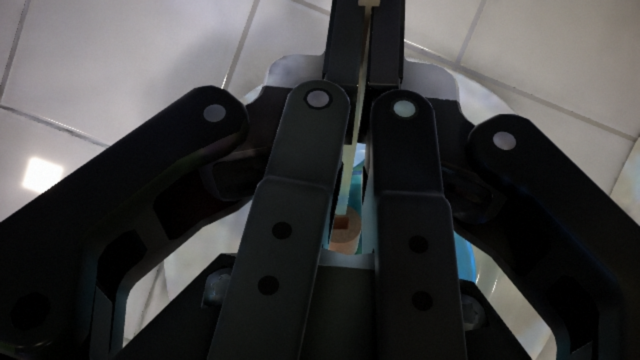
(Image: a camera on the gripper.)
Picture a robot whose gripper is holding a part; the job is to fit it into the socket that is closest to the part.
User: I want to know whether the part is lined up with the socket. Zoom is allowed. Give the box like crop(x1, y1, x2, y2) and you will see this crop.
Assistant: crop(280, 170, 380, 270)
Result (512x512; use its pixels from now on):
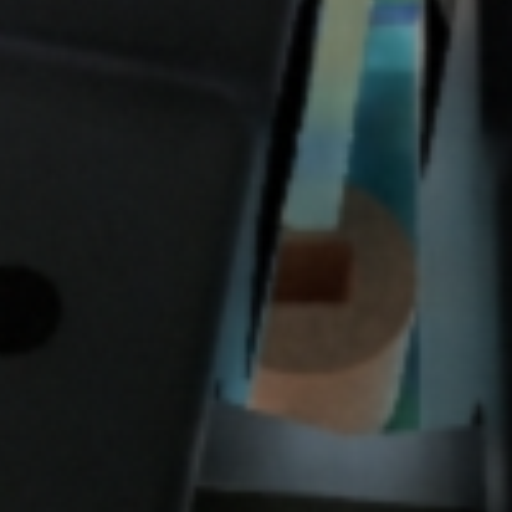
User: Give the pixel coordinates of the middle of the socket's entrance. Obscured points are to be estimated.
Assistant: (304, 272)
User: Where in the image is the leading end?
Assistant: (311, 222)
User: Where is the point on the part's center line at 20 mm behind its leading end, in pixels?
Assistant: (322, 143)
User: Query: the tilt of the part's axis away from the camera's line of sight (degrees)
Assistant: 20
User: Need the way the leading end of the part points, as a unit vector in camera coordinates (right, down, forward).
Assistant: [-0.01, 0.39, 0.92]
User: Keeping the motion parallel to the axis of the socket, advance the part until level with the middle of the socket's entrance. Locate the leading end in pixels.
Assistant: (307, 254)
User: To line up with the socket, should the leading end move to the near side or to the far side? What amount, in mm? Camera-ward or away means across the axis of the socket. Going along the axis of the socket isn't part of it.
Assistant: 1.9 mm to the near side
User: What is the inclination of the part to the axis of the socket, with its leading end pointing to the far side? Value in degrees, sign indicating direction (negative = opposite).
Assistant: 9
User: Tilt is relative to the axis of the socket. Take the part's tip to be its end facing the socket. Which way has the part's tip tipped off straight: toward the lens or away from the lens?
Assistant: Away from the lens, by 9°.
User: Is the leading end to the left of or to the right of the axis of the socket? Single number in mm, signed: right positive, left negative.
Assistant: 0.1
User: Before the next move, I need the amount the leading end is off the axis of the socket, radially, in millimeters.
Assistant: 1.9
